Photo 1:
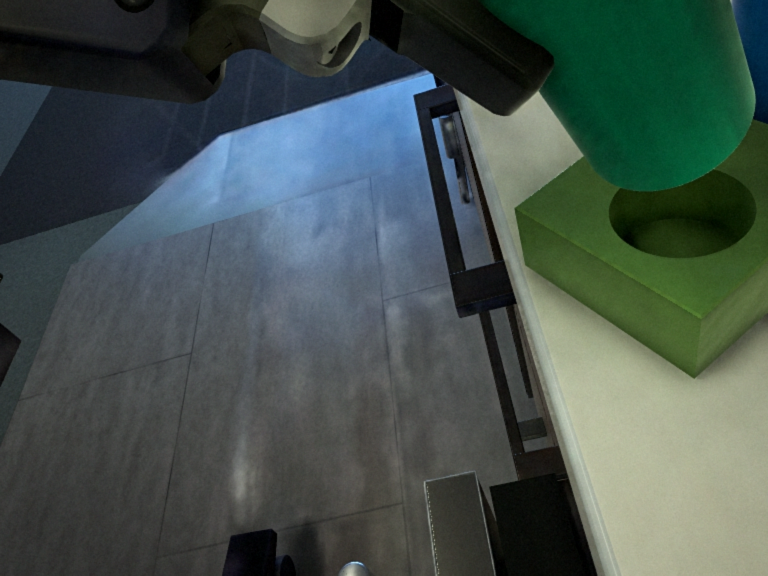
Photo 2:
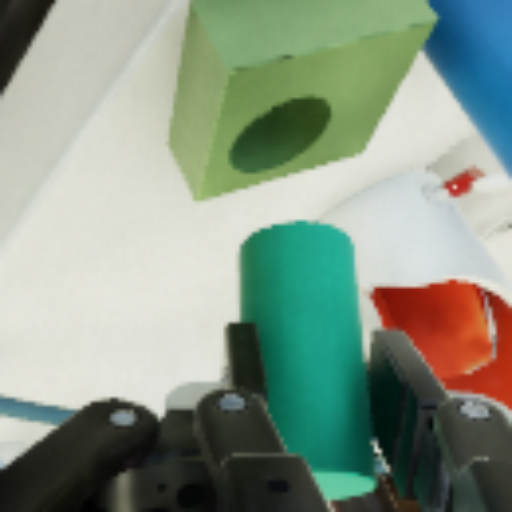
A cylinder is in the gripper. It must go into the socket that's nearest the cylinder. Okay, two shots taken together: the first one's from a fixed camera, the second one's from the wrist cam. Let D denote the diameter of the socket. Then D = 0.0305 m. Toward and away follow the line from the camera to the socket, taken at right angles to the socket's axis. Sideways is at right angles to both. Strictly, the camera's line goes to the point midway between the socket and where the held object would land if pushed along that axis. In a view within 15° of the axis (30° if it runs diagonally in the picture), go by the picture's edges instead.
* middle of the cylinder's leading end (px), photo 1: (664, 121)
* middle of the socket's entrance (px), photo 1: (679, 209)
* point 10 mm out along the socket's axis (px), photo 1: (681, 175)
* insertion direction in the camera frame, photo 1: [0.29, 0.64, 0.71]
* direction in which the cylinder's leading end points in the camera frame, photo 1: [0.59, 0.36, 0.72]
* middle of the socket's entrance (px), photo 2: (280, 136)
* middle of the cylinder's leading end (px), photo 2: (295, 251)
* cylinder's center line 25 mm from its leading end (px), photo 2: (300, 340)
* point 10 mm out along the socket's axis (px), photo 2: (296, 165)
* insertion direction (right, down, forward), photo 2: [-0.39, -0.86, 0.34]
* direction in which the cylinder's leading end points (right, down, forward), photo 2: [0.02, -0.90, 0.43]
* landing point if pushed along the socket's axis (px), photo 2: (243, 154)
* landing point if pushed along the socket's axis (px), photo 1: (659, 241)
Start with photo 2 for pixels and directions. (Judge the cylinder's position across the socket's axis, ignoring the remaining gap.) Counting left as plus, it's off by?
11 mm
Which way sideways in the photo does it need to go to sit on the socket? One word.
right
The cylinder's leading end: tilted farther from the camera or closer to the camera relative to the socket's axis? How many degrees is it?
13° farther
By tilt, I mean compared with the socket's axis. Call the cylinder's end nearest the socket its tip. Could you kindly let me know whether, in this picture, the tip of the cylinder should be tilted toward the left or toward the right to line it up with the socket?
The tip should be tilted toward the left.
